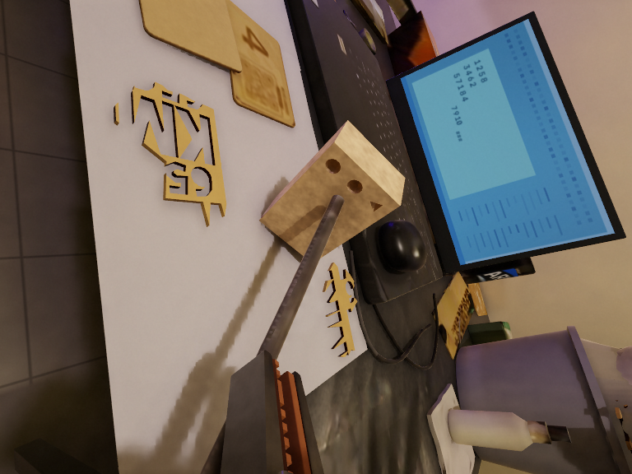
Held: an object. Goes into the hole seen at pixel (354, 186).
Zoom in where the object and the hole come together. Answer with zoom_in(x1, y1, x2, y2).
zoom_in(300, 140, 400, 240)
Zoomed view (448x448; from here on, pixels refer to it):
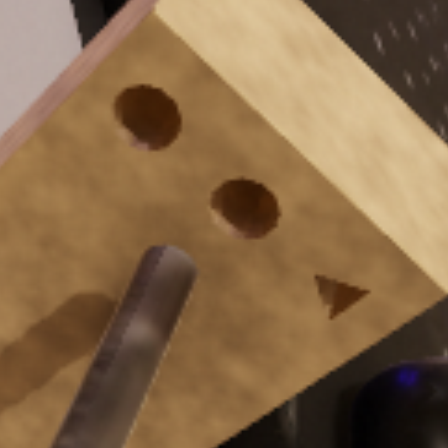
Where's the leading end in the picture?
(169, 268)
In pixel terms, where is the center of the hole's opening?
(244, 209)
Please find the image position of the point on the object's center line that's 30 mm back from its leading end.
(92, 435)
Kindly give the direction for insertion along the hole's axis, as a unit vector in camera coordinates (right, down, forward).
[0.30, -0.64, 0.71]
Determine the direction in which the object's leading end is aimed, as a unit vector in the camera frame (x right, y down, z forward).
[0.34, -0.73, 0.60]
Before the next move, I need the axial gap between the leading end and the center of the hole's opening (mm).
4.2 mm
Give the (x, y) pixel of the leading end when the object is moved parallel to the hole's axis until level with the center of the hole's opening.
(177, 250)
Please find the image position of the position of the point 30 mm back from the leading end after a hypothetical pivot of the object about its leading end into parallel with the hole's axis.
(104, 413)
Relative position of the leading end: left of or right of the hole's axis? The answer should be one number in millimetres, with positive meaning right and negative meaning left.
-5.9
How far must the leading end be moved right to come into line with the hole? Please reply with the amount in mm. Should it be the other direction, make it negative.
5.9
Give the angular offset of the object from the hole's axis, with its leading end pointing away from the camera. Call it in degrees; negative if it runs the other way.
-8
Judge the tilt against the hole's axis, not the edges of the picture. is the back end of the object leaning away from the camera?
yes
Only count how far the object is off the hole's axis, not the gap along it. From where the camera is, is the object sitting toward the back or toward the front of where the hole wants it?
back
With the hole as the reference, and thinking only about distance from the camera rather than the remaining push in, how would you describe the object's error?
Further from the camera than the target
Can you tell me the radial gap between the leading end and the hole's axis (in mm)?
11.4 mm
